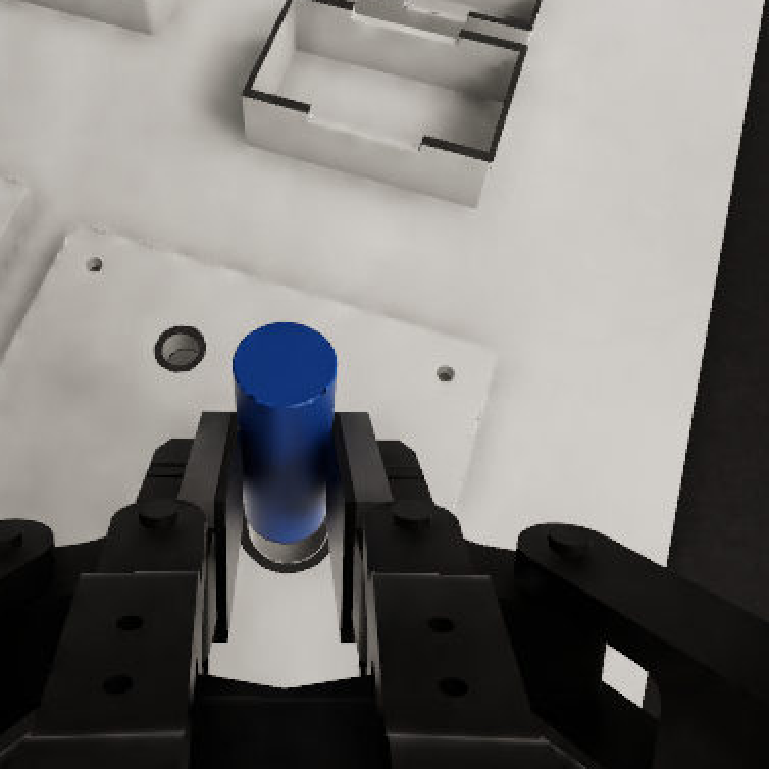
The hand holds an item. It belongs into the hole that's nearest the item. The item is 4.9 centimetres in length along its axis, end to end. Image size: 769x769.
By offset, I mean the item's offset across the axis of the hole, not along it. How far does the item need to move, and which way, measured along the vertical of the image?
2 mm toward the top
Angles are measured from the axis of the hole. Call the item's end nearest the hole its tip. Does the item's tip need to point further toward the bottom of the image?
No
